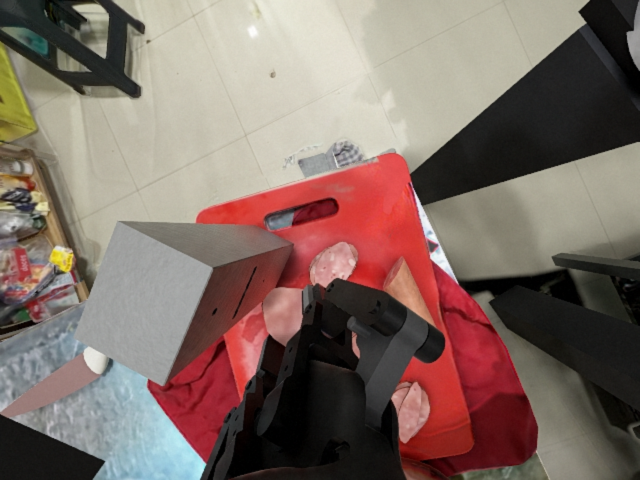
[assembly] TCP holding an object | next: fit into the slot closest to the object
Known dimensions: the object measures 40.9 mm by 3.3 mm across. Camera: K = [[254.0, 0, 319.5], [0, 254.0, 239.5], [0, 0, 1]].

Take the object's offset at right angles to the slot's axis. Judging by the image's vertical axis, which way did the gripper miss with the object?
Up
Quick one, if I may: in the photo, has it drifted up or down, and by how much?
Up, 5.1 mm
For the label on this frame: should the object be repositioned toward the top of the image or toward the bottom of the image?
Bottom
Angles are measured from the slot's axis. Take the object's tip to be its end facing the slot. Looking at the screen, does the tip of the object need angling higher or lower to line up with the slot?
Lower
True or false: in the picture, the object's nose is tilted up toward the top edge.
True
